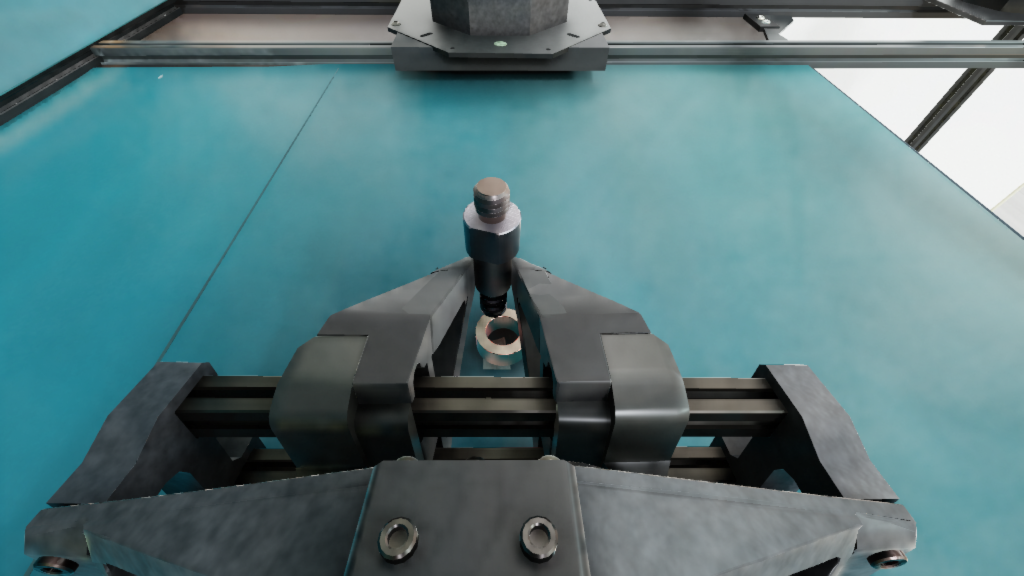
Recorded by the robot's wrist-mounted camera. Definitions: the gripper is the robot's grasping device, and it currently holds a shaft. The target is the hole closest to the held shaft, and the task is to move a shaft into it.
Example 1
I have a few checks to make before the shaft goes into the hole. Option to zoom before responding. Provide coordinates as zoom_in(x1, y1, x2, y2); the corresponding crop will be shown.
zoom_in(450, 210, 610, 370)
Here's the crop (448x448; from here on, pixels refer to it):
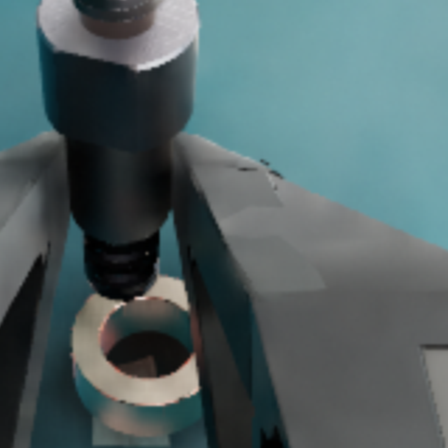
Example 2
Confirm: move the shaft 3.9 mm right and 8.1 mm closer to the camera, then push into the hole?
Yes. It's already straight, so go ahead.
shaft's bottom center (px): [122, 276]
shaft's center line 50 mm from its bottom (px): [118, 45]
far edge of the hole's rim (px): [146, 297]
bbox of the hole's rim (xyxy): [100, 297, 195, 378]
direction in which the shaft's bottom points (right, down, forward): [-0.03, 0.62, 0.78]
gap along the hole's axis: 5.5 mm
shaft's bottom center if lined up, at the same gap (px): [148, 317]
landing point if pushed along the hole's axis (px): [123, 296]
